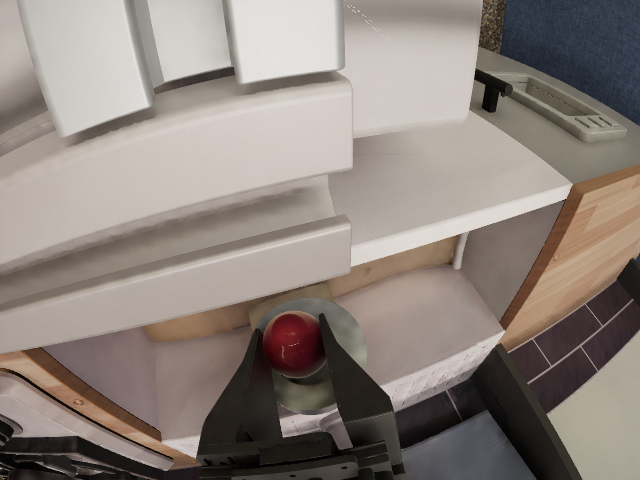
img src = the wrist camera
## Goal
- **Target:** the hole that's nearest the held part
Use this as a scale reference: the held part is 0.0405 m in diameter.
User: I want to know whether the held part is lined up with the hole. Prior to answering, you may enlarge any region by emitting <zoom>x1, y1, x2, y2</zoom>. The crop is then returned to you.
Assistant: <zoom>200, 270, 360, 430</zoom>
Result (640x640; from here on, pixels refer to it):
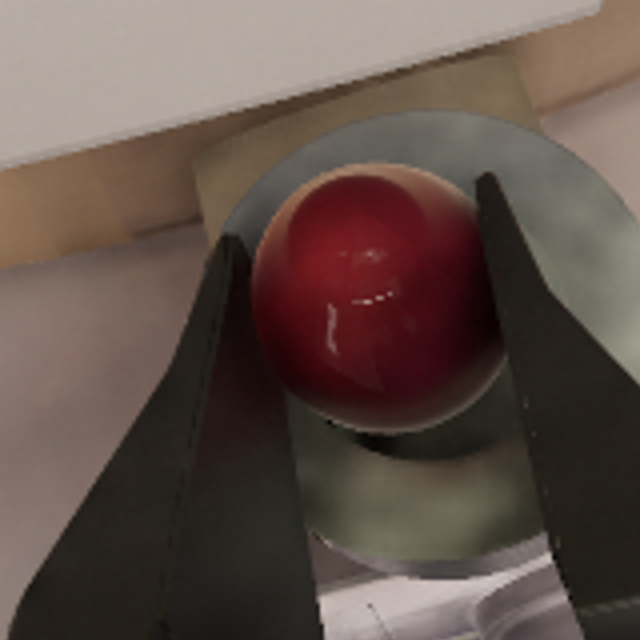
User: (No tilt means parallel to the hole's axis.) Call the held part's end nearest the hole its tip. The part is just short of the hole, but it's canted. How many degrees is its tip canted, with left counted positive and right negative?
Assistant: -2°
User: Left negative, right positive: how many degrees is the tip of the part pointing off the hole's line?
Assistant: 2°
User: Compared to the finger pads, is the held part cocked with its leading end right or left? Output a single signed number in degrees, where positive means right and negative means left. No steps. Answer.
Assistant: -7
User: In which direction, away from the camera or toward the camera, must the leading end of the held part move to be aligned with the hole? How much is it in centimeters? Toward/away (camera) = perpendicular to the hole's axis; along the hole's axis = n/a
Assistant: toward, 0.3 cm
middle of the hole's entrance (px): (427, 324)
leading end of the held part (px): (391, 311)
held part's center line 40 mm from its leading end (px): (354, 233)
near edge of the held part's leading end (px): (427, 429)
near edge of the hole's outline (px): (469, 455)
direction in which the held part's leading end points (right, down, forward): [0.06, 0.55, 0.83]
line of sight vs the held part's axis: 16°
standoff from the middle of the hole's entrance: 0.1 cm
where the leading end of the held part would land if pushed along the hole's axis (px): (391, 313)
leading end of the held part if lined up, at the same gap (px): (426, 321)
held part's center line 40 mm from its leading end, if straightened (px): (362, 229)
